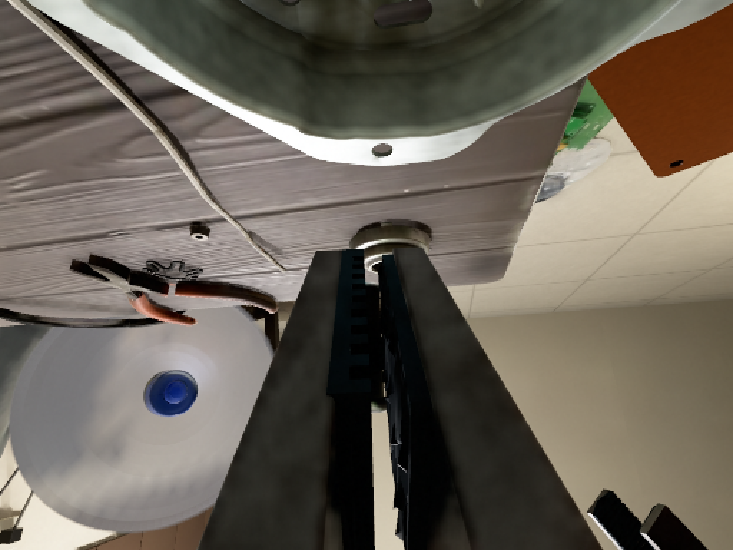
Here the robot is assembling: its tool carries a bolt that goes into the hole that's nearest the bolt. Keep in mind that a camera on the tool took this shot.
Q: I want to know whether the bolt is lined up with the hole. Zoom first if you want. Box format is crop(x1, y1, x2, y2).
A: crop(130, 70, 560, 500)
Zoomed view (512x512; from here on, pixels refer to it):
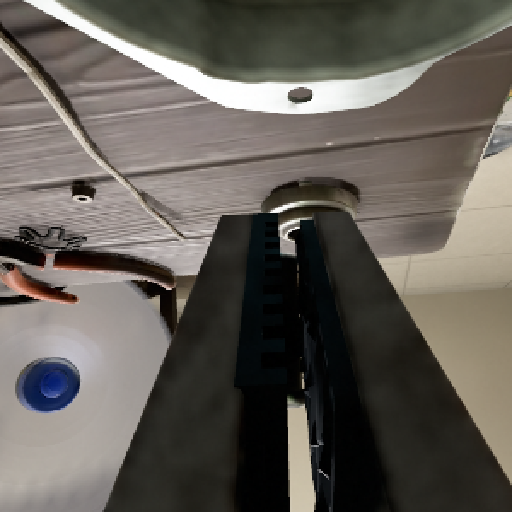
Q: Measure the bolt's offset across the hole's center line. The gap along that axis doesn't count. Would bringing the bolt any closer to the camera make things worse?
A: No
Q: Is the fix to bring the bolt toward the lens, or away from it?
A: Toward the lens, 10 mm.
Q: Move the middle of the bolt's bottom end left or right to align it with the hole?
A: right
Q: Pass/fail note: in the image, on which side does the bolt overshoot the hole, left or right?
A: Left
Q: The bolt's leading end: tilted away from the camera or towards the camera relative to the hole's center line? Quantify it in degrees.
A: 3 degrees towards
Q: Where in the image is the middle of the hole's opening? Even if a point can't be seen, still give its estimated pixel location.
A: x=300, y=95
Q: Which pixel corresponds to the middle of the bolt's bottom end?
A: x=285, y=254
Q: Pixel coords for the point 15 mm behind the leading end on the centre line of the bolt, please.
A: x=288, y=338
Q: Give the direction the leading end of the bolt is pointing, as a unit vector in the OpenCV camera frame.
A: [-0.03, -0.96, 0.28]
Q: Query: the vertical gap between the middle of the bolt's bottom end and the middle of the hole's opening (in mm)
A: 27
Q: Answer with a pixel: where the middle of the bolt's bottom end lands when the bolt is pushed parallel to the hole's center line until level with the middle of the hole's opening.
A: x=280, y=127
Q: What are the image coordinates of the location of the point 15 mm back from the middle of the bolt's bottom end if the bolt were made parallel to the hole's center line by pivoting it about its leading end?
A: x=288, y=338
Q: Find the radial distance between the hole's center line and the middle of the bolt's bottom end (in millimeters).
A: 10
